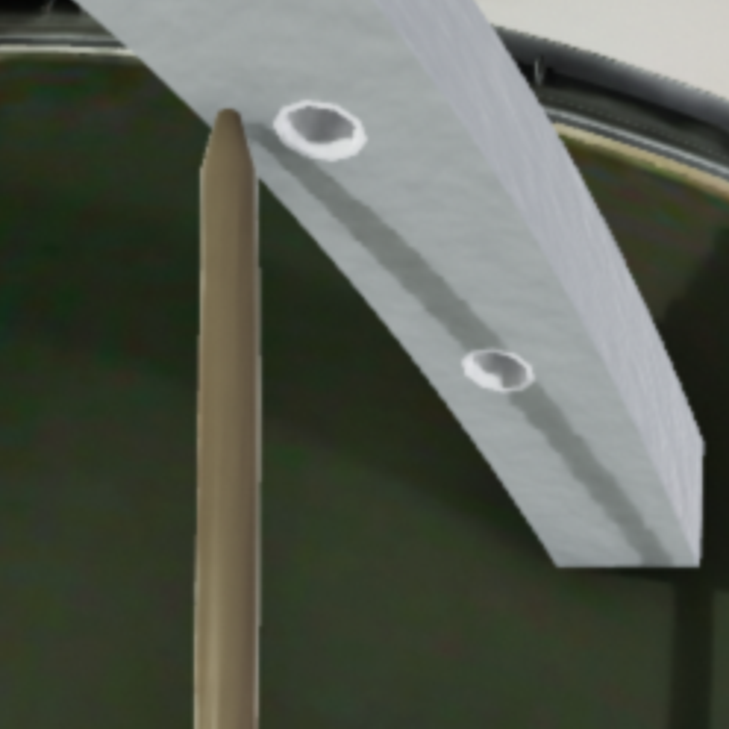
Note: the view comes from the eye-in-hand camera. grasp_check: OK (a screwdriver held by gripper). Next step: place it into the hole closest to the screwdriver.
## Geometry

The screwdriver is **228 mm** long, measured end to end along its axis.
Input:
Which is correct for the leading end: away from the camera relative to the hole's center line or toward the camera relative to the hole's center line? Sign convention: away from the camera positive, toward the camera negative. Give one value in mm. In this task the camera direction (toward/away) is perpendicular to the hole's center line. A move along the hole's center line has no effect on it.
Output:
-0.8

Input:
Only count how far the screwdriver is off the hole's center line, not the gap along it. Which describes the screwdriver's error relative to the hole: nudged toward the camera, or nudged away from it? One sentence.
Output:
It's nudged toward the camera.

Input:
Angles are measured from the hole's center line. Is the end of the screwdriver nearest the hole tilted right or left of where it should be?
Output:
left

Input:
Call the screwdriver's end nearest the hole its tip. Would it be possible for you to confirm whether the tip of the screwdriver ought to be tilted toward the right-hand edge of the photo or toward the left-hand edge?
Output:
It ought to be tilted toward the right-hand edge.

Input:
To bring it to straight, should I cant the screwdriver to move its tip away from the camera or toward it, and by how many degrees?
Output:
Tip away from the camera, 6°

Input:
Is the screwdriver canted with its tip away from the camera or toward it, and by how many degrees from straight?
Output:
Tip toward the camera, 6°

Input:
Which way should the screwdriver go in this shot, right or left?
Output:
It should go right.

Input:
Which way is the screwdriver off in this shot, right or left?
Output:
It's off to the left.
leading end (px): (228, 115)
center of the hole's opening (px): (320, 131)
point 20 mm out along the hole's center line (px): (296, 243)
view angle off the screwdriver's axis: 46°
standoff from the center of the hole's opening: 1.6 mm
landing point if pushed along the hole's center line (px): (230, 107)
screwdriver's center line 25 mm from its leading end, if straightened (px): (187, 261)
